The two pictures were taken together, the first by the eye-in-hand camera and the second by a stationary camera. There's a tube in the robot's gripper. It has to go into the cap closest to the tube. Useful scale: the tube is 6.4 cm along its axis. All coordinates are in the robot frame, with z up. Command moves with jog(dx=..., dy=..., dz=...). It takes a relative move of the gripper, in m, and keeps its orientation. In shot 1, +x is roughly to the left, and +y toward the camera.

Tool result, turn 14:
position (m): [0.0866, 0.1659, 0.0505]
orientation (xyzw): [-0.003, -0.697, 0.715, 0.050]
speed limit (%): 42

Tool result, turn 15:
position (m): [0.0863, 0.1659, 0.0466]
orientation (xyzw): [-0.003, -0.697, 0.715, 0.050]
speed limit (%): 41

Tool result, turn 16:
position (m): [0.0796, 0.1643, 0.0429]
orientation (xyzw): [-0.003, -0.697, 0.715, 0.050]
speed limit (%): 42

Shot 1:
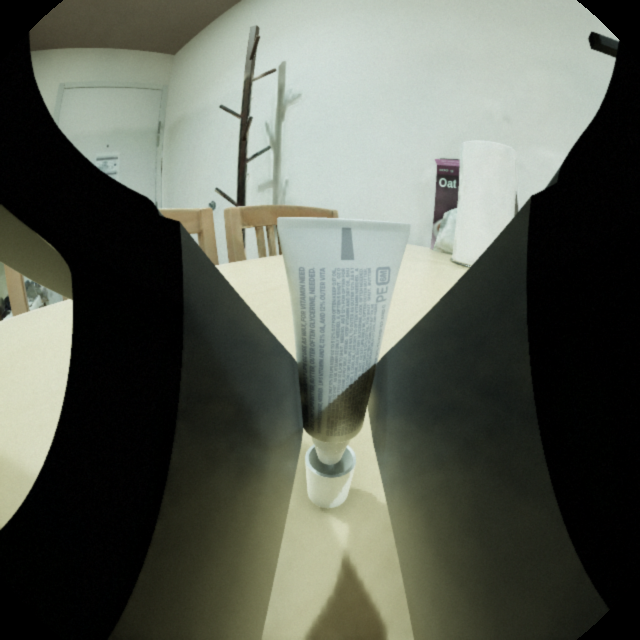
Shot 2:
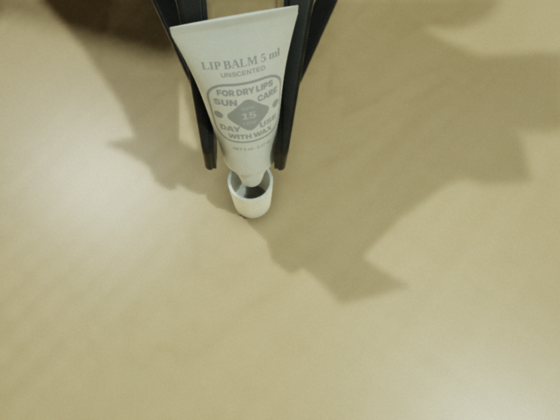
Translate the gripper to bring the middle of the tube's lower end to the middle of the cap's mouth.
jog(dx=-0.0005, dy=-0.0002, dz=-0.0009)

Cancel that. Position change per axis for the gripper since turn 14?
[-0.0070, -0.0016, -0.0076]

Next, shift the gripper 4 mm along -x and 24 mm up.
jog(dx=-0.0040, dy=0.0000, dz=0.0240)
